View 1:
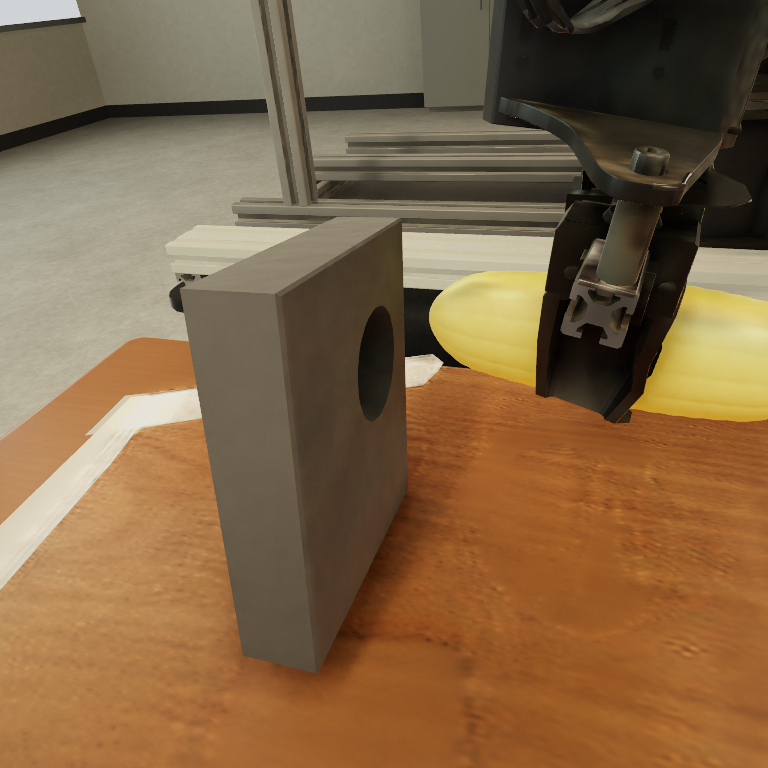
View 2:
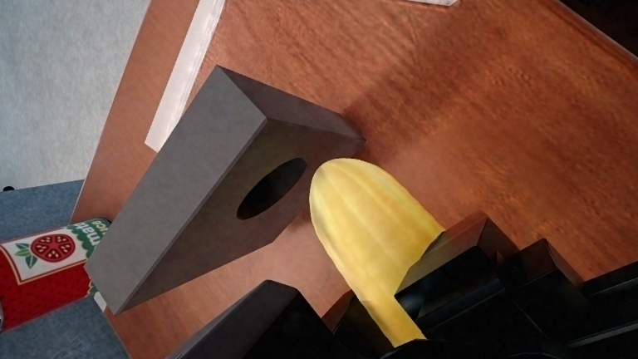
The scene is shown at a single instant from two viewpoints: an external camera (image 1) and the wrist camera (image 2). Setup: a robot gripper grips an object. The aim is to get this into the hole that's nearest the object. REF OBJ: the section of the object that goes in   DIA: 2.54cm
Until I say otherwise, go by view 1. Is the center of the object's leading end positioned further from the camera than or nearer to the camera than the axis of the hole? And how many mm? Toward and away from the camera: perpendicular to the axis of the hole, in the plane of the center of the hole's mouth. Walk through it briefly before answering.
View 1: leading end at (430,312), hole at (377,363)
View 2: leading end at (321,165), hole at (273,189)
Let g be the gap along the axis, d the offset away from view 1's camera, and s the offset downward in view 1
s ≈ -14.3 mm
In view 1 it looks 13.2 mm out along the axis: 0.95 g + 0.3 d + 0.01 s = 13.2
In view 2 it looks 14.6 mm across the axis (right is positive): 0.99 d + 0.1 s = 14.6
Solving: g = 8.9 mm, d = 16.2 mm
=> 16.2 mm further
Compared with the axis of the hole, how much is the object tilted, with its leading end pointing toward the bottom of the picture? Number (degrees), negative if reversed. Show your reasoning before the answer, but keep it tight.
Leading end at (430,312)
50 mm back along its center line: (622,341)
If it were straight, that would be at (624,324)
The difference has a component of 17.7 px toward the bottom of the picture
At about 4.04 px/mm, that's 17.7 / 4.04 = 4.4 mm
Its back end leans asin(4.4 / 50) = 5° that way, so its leading end points toward the top of the picture
=> -5
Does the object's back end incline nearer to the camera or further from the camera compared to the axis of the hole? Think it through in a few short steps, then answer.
If it were straight, the object would be seen about 77° from end-on
It's seen about 74° from end-on
Its back end leans 77 - 74 = 3° nearer to the camera, so its leading end points further from the camera
=> nearer
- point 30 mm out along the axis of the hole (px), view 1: (495,373)
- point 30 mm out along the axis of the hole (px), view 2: (334,258)
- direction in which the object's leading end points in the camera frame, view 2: [-0.64, -0.76, 0.15]
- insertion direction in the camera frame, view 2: [-0.66, -0.71, 0.23]
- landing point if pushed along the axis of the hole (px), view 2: (300,143)
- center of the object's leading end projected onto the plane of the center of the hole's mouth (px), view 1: (398,310)
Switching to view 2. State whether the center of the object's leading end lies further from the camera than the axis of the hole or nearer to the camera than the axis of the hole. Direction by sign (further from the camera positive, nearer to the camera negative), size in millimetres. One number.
-14.7
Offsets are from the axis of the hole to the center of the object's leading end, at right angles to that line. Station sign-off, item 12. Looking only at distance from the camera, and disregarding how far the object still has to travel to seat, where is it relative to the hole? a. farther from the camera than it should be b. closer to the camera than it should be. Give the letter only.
b
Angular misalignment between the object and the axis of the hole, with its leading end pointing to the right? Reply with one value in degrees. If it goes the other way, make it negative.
3
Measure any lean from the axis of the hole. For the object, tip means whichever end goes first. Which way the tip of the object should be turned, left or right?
It should be turned to the left.
